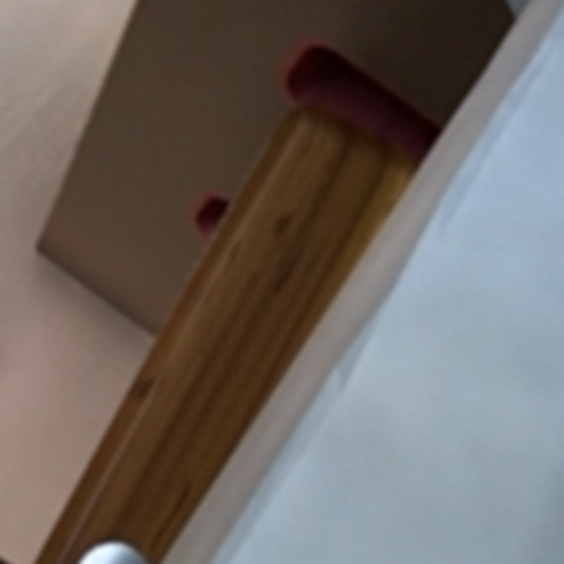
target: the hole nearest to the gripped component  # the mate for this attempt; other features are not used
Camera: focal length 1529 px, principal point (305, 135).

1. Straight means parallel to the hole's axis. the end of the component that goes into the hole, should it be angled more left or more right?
right
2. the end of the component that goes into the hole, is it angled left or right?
left
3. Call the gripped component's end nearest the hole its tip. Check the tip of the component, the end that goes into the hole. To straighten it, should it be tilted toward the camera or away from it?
Away from it
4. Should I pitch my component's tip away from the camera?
Yes.
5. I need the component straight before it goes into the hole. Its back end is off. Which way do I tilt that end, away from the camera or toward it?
Toward the camera.
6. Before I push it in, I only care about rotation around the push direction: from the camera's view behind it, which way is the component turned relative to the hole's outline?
Counterclockwise
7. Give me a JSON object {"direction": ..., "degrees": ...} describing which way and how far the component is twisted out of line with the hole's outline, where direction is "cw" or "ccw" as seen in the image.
{"direction": "ccw", "degrees": 7}
